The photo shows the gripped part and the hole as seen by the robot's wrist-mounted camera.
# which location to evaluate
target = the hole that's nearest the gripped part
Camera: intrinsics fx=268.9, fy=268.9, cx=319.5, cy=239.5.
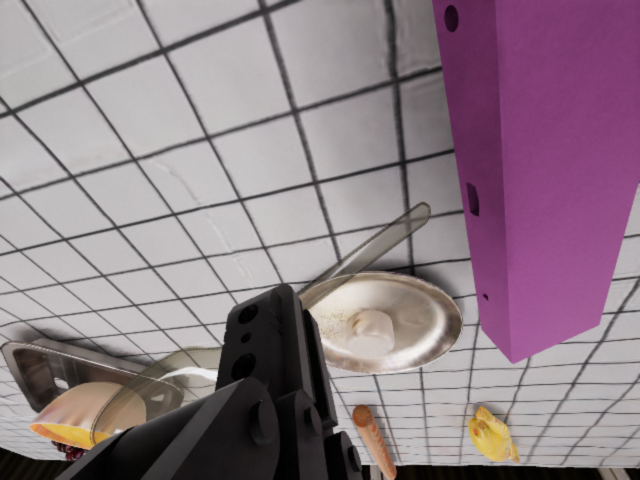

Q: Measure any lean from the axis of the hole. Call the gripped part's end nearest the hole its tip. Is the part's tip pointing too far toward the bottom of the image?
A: No

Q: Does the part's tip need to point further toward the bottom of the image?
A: Yes

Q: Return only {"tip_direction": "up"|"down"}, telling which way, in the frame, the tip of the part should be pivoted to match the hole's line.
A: {"tip_direction": "down"}

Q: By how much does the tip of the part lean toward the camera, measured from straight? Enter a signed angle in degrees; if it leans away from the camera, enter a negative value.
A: -11°

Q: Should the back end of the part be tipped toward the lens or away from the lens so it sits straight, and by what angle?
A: Away from the lens, 11°

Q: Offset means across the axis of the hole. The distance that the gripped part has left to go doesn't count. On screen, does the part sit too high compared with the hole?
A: Yes

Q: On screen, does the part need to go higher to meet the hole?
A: No
